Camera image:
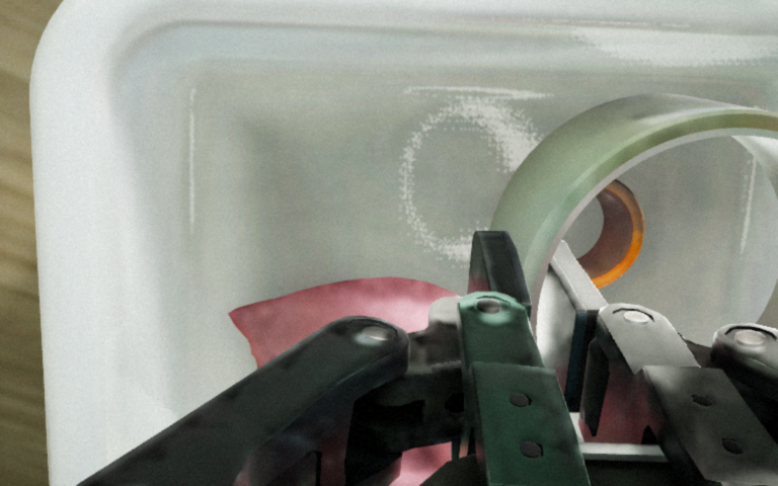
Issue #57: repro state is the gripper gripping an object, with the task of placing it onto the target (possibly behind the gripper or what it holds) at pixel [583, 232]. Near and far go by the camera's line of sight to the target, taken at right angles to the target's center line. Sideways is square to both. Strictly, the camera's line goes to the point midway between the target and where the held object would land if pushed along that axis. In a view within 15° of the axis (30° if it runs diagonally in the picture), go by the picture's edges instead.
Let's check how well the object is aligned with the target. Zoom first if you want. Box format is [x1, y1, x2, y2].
[318, 20, 778, 480]
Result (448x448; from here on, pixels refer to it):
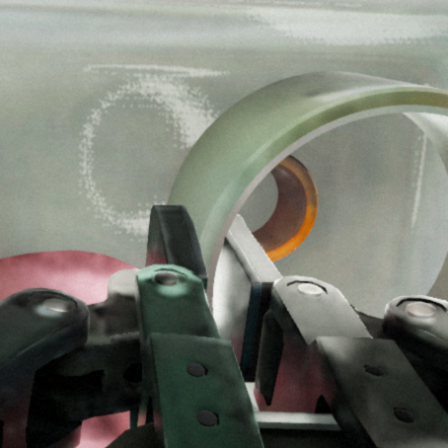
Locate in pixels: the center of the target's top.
(258, 206)
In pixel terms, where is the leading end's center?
(316, 232)
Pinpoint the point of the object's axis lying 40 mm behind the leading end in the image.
(376, 283)
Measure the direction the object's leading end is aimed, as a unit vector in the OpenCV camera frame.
[-0.01, -0.26, 0.96]
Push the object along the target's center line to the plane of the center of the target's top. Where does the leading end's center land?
(230, 192)
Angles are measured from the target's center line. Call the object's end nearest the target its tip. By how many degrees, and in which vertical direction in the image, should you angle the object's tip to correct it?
7° down
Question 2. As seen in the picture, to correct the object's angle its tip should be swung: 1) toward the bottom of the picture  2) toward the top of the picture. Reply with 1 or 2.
1
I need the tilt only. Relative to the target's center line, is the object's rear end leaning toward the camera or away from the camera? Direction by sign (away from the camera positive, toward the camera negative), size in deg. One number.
-4
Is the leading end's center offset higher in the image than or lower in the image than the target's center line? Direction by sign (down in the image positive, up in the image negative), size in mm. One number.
-0.5
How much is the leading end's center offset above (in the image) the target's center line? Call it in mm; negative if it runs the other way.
0.5
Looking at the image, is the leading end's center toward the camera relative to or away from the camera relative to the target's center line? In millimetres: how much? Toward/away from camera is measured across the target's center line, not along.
toward, 12.2 mm
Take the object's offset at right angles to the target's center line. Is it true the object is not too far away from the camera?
Yes
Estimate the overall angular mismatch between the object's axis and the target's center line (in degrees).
8 deg
